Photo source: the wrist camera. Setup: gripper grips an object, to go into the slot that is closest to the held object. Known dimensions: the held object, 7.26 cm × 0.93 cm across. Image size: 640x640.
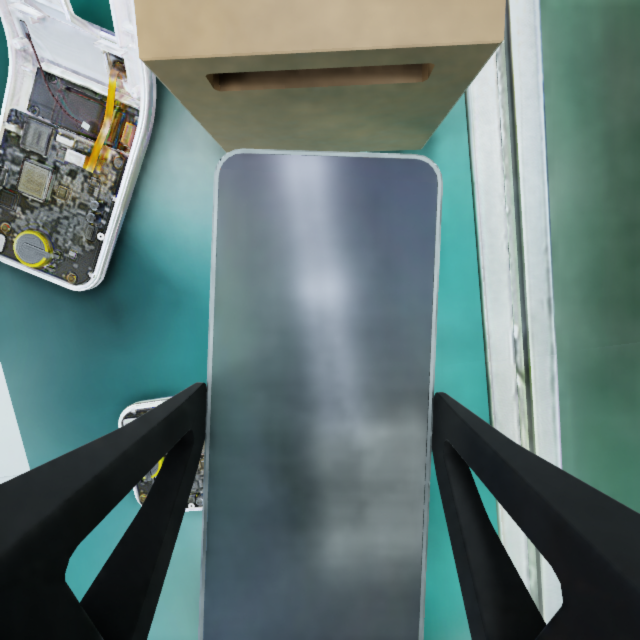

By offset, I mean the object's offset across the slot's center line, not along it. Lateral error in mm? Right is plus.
2.6 mm

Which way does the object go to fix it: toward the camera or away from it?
Away from the camera, 8.3 mm.

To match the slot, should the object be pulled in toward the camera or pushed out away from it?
Pushed out

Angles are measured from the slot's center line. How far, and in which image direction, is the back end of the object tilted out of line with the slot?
3° to the left

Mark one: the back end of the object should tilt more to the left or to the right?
right

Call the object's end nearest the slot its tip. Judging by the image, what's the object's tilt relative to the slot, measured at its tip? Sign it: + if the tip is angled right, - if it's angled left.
3°

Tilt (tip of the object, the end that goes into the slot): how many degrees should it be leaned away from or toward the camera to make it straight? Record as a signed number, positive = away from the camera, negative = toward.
-8°
